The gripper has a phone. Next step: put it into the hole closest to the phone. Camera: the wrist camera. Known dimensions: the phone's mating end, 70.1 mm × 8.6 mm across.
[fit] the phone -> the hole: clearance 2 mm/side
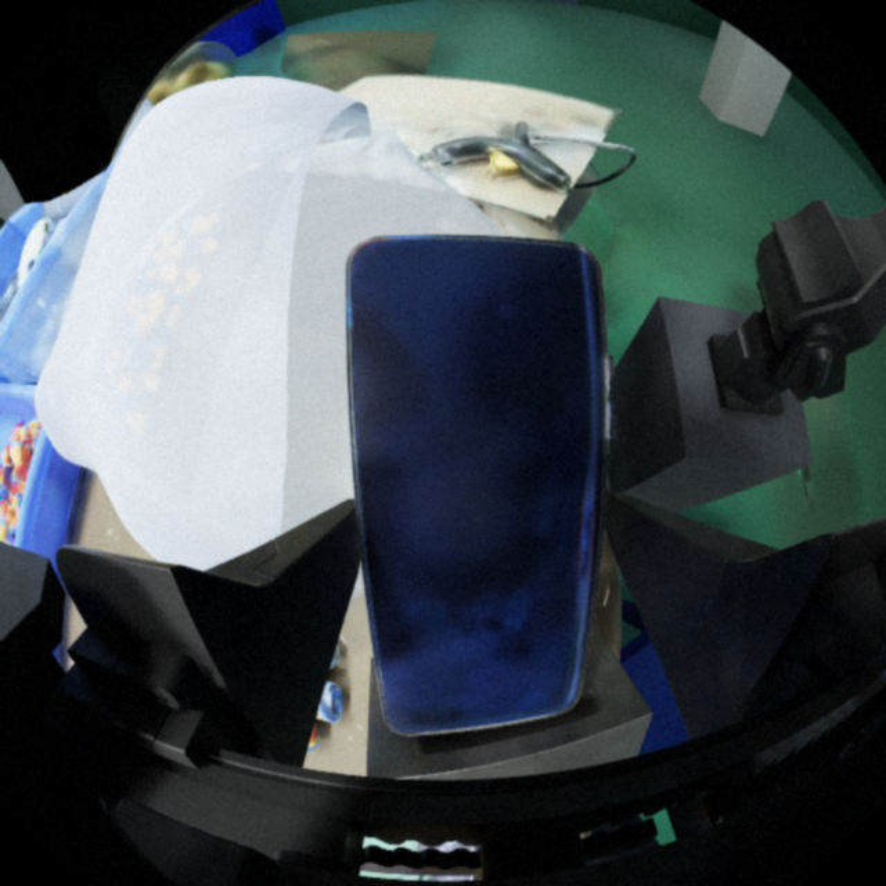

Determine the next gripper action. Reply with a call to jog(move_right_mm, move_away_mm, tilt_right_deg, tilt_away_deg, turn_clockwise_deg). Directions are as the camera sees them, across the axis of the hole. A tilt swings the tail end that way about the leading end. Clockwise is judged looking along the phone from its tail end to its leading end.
jog(9.5, 2.1, -7, -8, 0)
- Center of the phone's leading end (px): (484, 722)
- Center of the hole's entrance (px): (510, 725)
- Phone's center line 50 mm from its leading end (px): (486, 613)
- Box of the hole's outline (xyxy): [413, 687, 608, 756]
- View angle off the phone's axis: 42°
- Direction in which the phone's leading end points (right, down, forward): [0.04, 0.99, 0.13]
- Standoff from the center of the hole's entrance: 7.8 mm
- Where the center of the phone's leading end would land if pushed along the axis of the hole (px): (486, 733)
